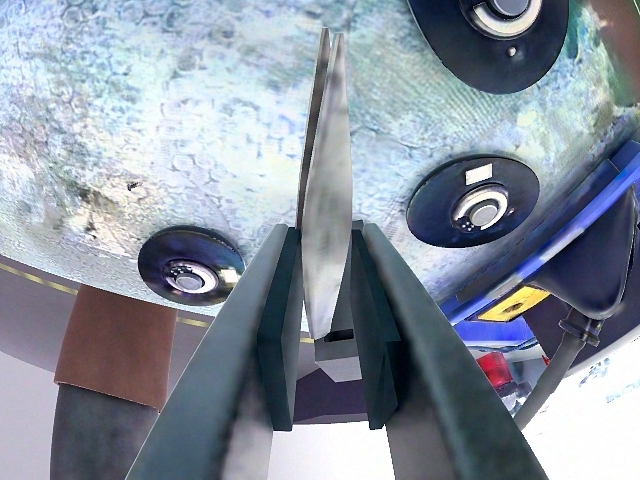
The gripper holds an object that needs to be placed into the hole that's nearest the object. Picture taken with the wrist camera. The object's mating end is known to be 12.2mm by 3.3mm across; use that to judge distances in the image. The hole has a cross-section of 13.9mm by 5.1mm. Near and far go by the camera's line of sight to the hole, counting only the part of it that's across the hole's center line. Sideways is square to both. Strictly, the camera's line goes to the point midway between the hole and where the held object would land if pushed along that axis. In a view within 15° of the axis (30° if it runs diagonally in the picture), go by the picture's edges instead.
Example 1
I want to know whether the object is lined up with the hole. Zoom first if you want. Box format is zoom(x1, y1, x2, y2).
zoom(250, 250, 400, 400)
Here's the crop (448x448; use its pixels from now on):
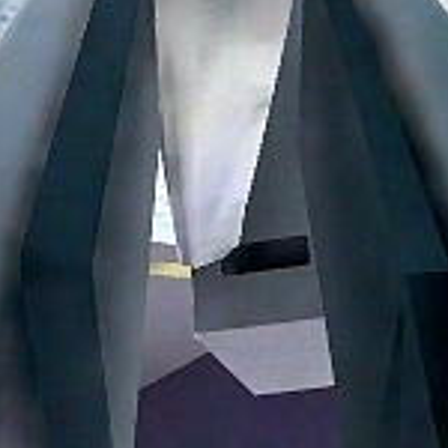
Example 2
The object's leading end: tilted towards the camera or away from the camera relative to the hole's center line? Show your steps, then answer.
Leading end at [208, 255]
50 mm back along its center line: [214, 92]
If it were straight, that would be at [97, 96]
The difference has a component of 48.6 px towards the camera
At about 7.78 px/mm, that's 48.6 / 7.78 = 6.2 mm
Its tail end leans asin(6.2 / 50) = 7° that way, so its leading end points away from the camera
So: Away
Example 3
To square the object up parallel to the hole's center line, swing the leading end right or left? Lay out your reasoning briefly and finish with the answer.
Leading end at [208, 255]
50 mm back along its center line: [214, 92]
If it were straight, that would be at [97, 96]
The difference has a component of 101.9 px right
At about 9.45 px/mm, that's 101.9 / 9.45 = 10.8 mm
Its tail end leans asin(10.8 / 50) = 12° that way, so its leading end points left
So: Right
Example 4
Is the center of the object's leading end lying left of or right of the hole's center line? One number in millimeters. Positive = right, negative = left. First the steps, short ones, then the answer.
Leading end at [208, 255], hole at [264, 255]
Gap along the axis ≈ 2.6 mm
Pushed straight in, it lands at [212, 261]
Its miss has a component of 47.2 px left
Scale that way ≈ 6.42 px/mm
Offset = 47.2 / 6.42 = 7.4 mm
So: -7.4
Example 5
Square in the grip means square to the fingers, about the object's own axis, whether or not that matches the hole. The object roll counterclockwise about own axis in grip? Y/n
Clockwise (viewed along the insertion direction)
Yes
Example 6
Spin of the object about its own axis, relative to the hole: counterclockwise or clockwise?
Counterclockwise
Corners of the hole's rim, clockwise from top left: [219, 246], [307, 234], [310, 264], [221, 276]
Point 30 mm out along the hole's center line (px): [221, 176]
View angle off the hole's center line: 22 degrees
